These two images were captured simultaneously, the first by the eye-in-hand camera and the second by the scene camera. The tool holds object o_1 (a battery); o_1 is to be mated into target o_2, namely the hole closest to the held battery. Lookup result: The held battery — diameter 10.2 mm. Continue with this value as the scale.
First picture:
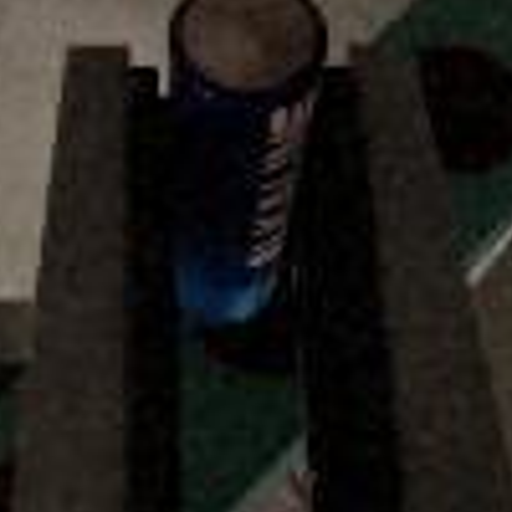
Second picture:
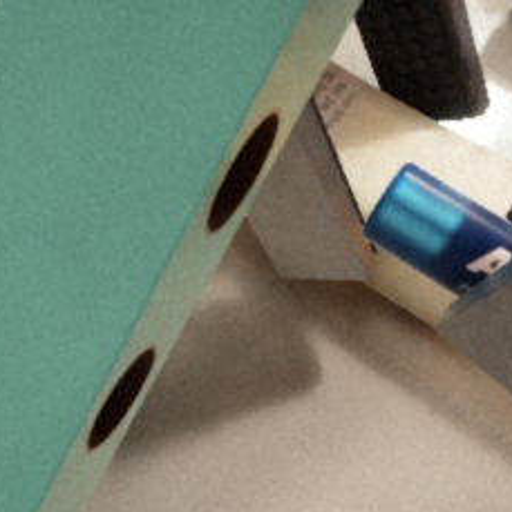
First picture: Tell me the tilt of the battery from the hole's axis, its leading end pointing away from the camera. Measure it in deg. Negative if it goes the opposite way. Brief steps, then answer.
If it were straight, the battery would be seen about 18° from end-on
It's seen about 21° from end-on
Its back end leans 21 - 18 = 3° further from the camera, so its leading end points nearer to the camera
So: -3
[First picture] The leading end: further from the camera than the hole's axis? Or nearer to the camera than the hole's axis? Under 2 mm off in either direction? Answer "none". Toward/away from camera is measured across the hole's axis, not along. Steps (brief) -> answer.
The first picture: leading end at (222, 274), hole at (269, 301)
The second picture: leading end at (382, 197), hole at (243, 173)
Let g be the gap along the axis, d the offset away from the first picture's camera, and s the offset to the right in the first picture
s ≈ -5.3 mm
In the first picture it looks 1.3 mm out along the axis: 0.3 g + 0.95 d + 0.06 s = 1.3
In the second picture it looks 15.9 mm out along the axis: 0.98 g + 0.13 d - 0.17 s = 15.9
Solving: g = 15.7 mm, d = -3.3 mm
So: Nearer
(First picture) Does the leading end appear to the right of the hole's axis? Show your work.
Leading end at (222, 274), hole at (269, 301)
Gap along the axis ≈ 15.8 mm
Pushed straight in, it lands at (216, 319)
Its miss has a component of 48.9 px to the left
Scale that way ≈ 9.24 px/mm
Offset = 48.9 / 9.24 = 5.3 mm
So: No
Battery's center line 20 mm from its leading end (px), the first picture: (231, 185)
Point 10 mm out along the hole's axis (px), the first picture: (277, 272)
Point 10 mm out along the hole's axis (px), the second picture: (313, 214)
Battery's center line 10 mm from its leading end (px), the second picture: (453, 241)
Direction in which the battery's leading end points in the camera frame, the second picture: [-0.83, -0.55, 0.10]
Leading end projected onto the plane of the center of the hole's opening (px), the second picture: (270, 133)
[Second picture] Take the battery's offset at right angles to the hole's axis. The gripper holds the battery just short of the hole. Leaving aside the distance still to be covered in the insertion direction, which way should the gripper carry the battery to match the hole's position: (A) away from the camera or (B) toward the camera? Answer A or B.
B
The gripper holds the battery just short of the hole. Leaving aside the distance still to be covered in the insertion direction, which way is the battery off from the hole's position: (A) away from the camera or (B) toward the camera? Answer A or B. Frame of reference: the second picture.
A
